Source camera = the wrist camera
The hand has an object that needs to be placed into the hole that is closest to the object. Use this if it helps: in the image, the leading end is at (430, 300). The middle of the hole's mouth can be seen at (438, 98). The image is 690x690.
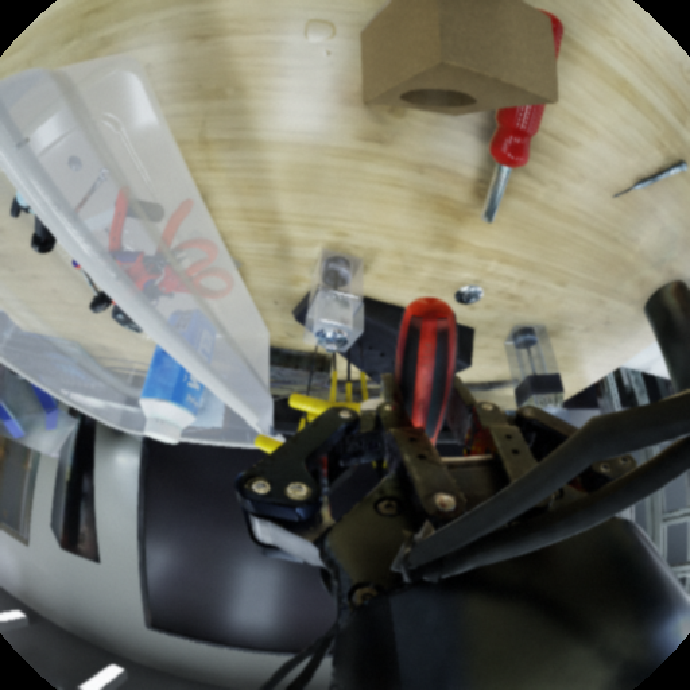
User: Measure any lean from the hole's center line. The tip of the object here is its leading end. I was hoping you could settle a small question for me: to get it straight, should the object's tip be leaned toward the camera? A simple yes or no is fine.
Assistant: Yes

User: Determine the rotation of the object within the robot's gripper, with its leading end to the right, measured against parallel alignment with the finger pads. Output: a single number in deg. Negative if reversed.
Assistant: -2

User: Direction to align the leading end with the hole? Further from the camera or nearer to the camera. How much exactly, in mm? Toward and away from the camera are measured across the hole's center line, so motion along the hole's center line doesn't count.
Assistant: Can't tell exactly from this view: somewhere between 1.0 mm further and 12.0 mm further. A closer look or another angle would help.
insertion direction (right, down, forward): [-0.03, -0.86, -0.52]
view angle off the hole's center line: 75°
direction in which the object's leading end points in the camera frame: [-0.03, -0.91, -0.41]
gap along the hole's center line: 90.2 mm
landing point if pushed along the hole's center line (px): (437, 95)
